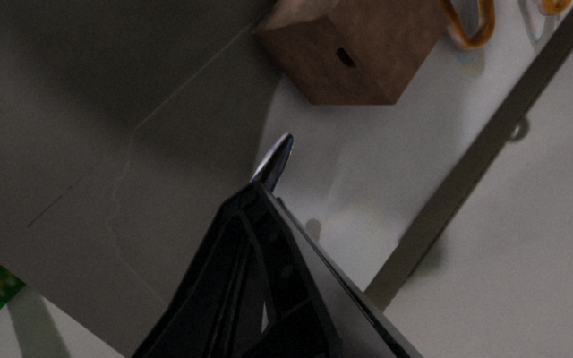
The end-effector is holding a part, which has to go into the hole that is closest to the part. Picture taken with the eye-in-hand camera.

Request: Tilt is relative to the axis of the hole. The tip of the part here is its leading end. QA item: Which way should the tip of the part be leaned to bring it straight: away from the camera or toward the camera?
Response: The tip should be leaned 11° toward the camera.
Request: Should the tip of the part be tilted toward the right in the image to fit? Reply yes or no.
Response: yes
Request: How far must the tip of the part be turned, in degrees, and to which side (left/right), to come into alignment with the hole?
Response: 7 degrees, right
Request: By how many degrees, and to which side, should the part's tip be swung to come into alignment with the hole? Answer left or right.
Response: 7 degrees, right
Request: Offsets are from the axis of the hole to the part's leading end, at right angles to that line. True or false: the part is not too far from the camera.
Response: True
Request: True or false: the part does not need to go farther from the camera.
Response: False
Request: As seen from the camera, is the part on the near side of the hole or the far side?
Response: near
